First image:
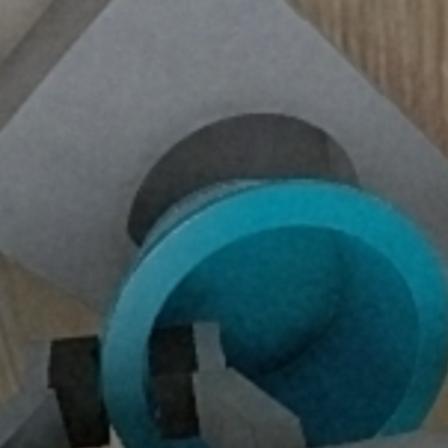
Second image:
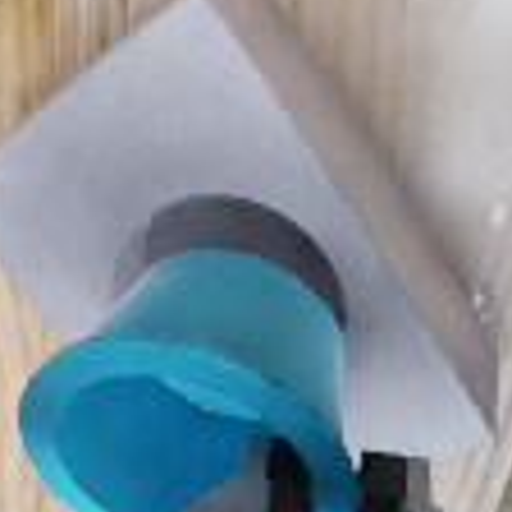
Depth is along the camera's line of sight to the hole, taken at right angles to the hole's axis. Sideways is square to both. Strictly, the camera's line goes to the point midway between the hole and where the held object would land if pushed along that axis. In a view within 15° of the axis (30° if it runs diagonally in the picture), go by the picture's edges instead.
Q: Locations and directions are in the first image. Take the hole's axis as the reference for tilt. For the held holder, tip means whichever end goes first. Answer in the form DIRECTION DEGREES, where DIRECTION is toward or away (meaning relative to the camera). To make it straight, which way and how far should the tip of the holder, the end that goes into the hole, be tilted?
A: toward 12.8
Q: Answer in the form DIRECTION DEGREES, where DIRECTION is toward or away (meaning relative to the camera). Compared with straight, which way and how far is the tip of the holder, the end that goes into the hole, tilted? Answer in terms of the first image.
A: away 12.8
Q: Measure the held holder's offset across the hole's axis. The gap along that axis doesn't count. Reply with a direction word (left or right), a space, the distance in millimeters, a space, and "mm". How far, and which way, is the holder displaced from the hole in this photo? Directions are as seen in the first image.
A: left 8.3 mm
